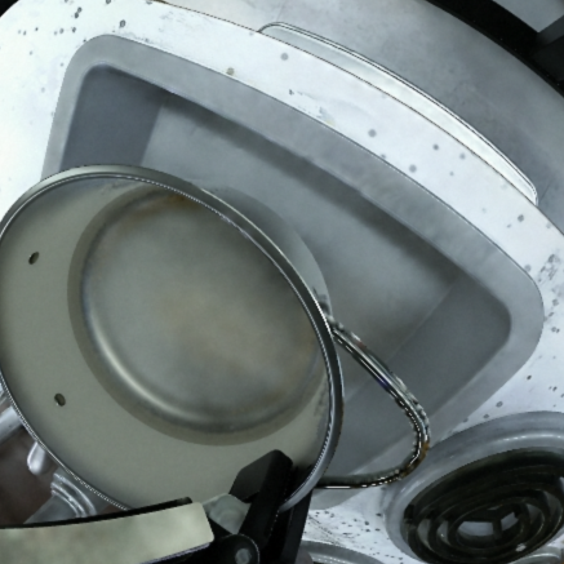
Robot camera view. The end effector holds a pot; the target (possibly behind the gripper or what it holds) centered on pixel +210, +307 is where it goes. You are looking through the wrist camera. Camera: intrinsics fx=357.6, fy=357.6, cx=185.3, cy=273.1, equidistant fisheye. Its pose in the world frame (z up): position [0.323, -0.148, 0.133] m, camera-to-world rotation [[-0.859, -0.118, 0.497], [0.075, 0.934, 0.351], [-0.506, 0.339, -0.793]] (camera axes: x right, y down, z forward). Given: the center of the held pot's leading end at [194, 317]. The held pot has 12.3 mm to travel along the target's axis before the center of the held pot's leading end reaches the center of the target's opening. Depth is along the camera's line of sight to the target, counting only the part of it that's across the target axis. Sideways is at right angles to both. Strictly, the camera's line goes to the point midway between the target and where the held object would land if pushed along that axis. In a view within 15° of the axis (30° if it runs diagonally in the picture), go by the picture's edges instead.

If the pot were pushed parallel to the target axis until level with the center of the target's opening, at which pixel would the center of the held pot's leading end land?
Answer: [207, 305]
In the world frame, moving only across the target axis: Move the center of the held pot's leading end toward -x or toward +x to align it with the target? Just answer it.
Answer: -x
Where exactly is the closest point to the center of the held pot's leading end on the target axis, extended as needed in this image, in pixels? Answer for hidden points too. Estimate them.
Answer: [197, 319]
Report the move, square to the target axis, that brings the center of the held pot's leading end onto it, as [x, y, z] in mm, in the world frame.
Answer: [-1.6, 0.8, 0.0]
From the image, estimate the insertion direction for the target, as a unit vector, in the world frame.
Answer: [0.00, 0.00, -1.00]
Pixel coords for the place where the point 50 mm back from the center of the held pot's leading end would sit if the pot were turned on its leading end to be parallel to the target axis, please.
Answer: [122, 380]
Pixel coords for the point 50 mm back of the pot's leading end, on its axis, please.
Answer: [134, 372]
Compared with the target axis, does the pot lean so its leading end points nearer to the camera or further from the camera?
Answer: Further
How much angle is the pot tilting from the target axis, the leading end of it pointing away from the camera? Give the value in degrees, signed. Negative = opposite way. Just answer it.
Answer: 8
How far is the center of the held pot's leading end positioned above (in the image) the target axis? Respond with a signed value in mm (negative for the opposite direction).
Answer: 1.7
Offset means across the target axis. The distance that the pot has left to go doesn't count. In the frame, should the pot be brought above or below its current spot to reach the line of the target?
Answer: Below
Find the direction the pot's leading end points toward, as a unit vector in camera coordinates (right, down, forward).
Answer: [0.41, -0.26, 0.87]
